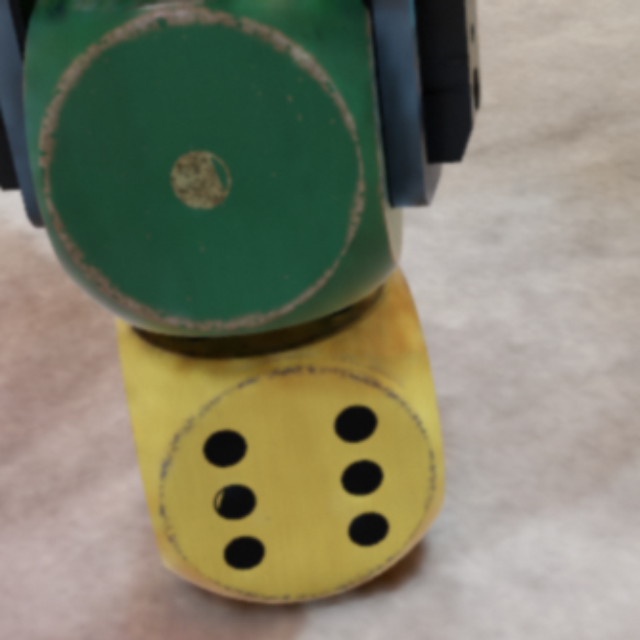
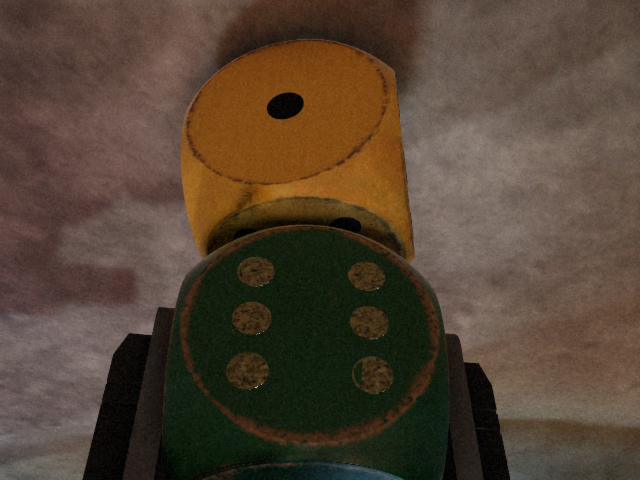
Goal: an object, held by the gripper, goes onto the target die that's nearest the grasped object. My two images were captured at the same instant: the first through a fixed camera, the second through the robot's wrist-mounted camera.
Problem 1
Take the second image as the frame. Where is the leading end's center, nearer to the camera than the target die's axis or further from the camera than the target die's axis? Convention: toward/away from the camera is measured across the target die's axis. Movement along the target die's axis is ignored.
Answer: Further
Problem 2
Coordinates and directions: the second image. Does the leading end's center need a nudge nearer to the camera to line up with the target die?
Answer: Yes
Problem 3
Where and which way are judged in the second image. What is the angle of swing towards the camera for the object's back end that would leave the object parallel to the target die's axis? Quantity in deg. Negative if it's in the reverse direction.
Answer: -5
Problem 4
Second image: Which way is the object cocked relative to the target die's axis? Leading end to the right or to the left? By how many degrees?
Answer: 0°
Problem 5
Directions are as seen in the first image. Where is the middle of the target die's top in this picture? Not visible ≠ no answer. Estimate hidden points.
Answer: [258, 288]
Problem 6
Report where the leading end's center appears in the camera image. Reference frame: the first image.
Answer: [250, 278]
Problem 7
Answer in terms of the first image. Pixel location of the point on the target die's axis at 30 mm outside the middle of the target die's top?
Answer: [231, 116]
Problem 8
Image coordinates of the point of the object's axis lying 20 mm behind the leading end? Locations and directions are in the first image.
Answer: [232, 158]
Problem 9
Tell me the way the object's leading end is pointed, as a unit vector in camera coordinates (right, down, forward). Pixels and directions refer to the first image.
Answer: [0.13, 0.87, 0.48]
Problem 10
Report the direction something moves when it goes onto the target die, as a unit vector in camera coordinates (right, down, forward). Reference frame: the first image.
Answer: [0.13, 0.82, 0.56]
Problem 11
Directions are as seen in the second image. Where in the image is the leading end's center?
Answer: [305, 290]
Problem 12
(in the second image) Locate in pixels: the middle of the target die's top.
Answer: [306, 259]
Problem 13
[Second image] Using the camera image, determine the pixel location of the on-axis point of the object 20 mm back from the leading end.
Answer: [304, 366]
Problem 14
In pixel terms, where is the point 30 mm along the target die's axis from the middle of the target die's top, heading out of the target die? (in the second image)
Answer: [305, 383]
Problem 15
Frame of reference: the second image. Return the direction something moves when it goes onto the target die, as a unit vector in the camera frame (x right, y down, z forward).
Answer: [-0.01, -0.81, 0.58]
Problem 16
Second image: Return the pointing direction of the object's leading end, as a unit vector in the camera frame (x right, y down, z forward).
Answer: [0.00, -0.75, 0.66]
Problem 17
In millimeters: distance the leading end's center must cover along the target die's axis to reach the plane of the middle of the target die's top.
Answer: 4.8 mm
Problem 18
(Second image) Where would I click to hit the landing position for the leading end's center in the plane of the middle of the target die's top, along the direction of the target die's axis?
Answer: [305, 272]
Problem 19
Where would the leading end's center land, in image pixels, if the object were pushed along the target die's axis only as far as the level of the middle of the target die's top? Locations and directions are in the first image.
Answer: [254, 304]
